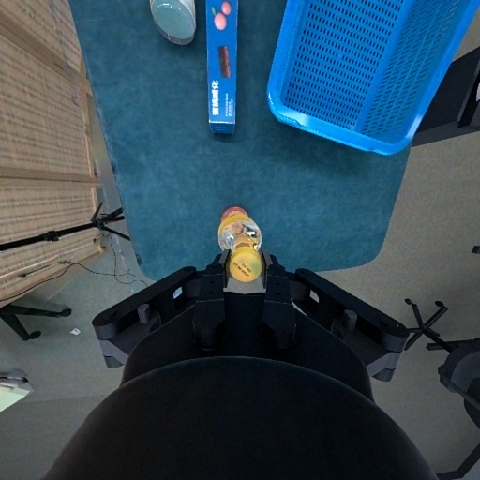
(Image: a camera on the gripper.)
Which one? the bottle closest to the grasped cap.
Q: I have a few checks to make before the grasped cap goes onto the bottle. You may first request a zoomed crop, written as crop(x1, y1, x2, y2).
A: crop(190, 210, 290, 310)
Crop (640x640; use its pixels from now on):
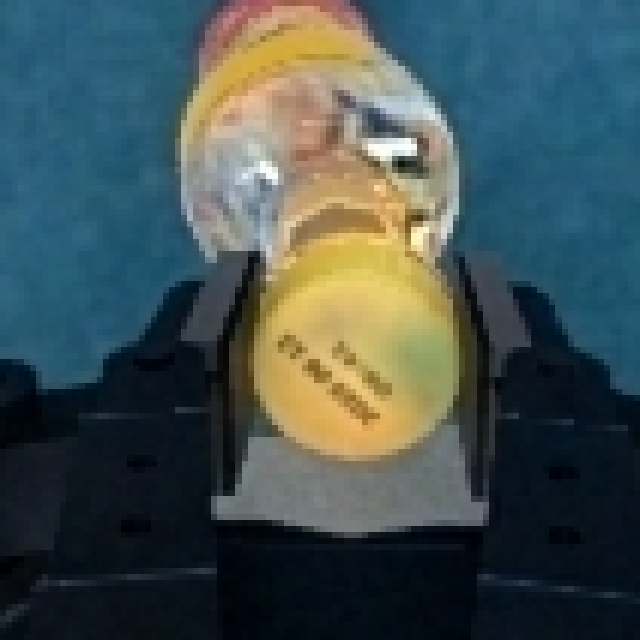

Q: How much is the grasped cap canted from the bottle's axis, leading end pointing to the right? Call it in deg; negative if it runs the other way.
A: 7

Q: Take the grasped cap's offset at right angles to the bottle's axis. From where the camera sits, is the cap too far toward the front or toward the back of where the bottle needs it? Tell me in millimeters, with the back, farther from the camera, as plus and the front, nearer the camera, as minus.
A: -3 mm

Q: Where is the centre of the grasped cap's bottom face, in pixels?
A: (356, 321)

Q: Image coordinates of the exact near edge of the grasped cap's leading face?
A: (333, 232)

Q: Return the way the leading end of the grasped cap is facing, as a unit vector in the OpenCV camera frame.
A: [0.05, -0.30, 0.95]

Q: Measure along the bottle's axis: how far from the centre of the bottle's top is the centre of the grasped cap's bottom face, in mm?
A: Unclear at this size: about 27 to 46 mm. A closer look would settle it.

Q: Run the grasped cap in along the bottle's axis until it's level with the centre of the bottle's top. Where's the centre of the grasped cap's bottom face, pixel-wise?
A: (336, 244)

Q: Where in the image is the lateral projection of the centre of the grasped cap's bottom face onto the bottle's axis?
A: (361, 337)

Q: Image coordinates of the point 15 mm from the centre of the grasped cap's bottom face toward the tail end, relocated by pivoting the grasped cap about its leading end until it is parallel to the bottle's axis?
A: (367, 366)
